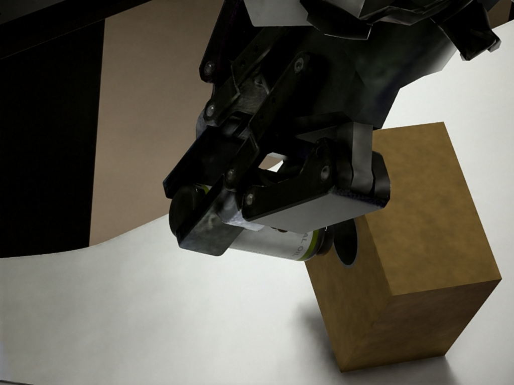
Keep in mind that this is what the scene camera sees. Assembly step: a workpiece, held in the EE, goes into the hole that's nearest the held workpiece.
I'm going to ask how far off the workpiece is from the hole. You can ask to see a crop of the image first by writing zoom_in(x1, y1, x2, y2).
zoom_in(110, 135, 360, 385)
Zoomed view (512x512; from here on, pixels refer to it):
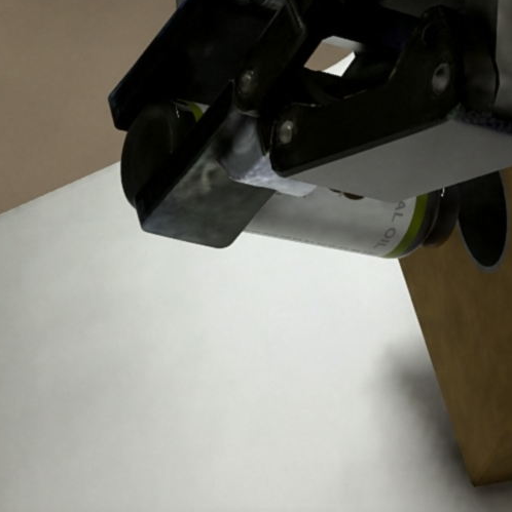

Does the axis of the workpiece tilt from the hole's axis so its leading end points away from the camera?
yes

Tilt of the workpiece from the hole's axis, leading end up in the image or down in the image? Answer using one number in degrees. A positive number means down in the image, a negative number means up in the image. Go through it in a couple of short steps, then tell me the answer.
Leading end at (437, 210)
50 mm back along its center line: (233, 170)
If it were straight, that would be at (210, 242)
The difference has a component of 67.9 px up in the image
At about 4.95 px/mm, that's 67.9 / 4.95 = 13.7 mm
Its back end leans asin(13.7 / 50) = 16° that way, so its leading end points down in the image
So: 16

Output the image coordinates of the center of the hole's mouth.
(480, 202)

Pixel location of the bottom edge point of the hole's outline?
(489, 266)

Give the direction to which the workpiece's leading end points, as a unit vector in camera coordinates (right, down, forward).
[0.84, 0.17, 0.52]

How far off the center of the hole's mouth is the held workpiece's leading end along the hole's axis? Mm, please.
9.5 mm

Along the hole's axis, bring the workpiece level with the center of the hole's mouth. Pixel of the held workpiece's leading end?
(479, 204)
